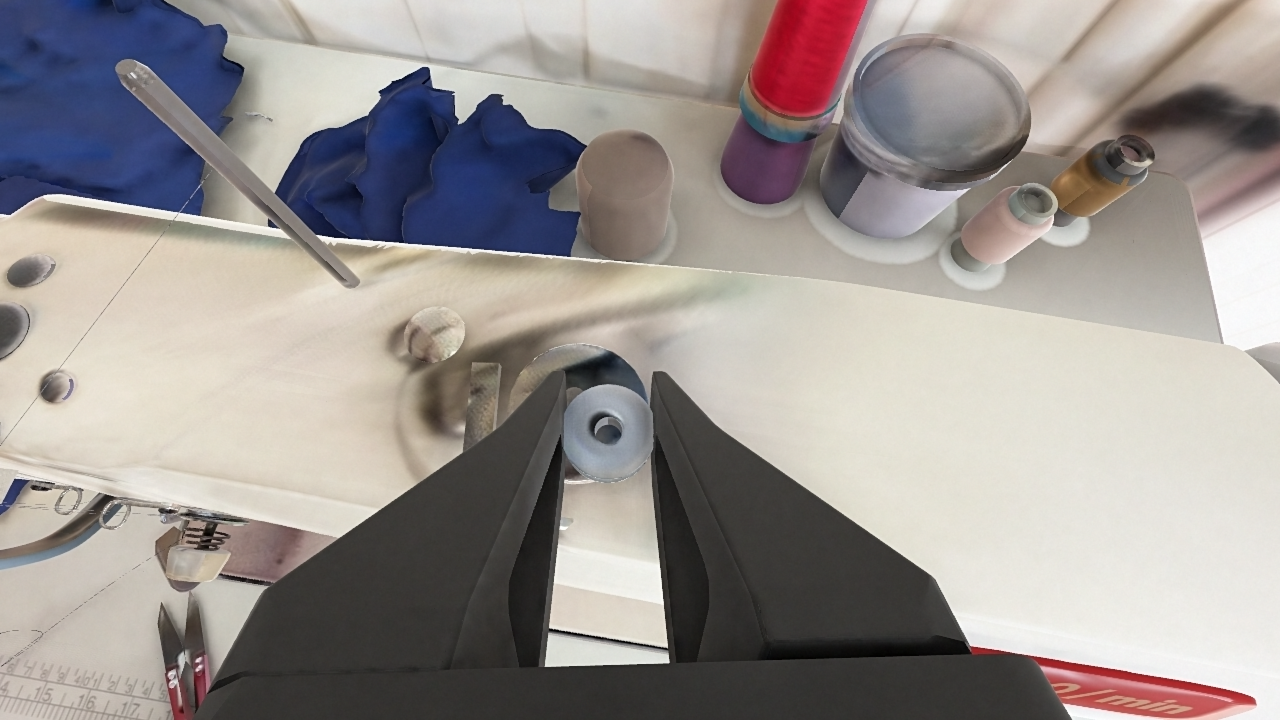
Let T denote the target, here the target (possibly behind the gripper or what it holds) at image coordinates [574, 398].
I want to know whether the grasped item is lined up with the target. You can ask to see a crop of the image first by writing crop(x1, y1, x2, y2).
crop(510, 370, 690, 550)
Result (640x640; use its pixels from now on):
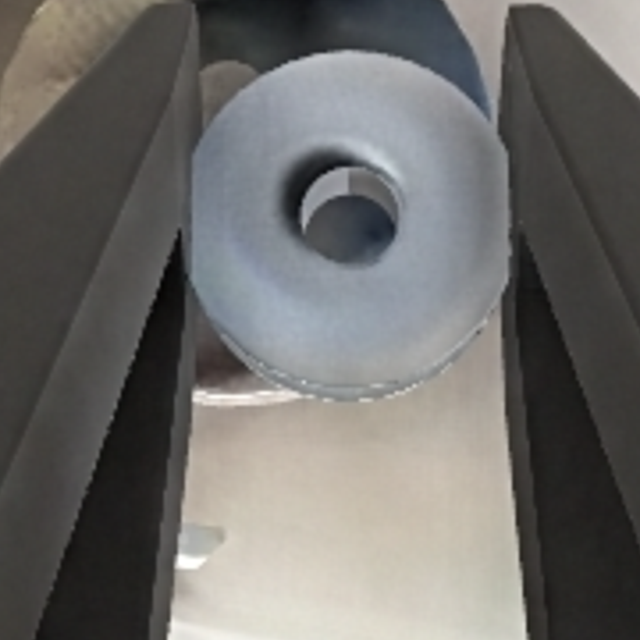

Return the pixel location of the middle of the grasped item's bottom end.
[350, 239]

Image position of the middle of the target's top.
[227, 100]

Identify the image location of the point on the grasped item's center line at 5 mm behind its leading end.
[350, 225]

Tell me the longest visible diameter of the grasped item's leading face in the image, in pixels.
319 px

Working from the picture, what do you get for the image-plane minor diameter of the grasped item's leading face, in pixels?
314 px

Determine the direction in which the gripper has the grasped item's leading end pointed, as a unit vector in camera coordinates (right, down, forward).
[-0.06, 0.32, 0.95]

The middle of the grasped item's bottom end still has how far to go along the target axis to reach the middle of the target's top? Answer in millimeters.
1.6 mm

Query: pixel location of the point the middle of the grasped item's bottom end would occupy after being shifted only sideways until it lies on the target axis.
[225, 94]

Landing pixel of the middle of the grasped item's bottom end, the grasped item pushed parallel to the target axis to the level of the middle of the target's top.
[350, 243]

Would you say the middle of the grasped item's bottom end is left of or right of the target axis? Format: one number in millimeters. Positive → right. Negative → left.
8.5

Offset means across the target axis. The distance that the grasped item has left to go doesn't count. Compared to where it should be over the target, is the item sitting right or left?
right

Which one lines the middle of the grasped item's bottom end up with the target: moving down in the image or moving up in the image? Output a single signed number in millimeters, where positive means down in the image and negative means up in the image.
-9.7

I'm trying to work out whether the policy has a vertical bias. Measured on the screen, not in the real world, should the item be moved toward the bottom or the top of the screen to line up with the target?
Top
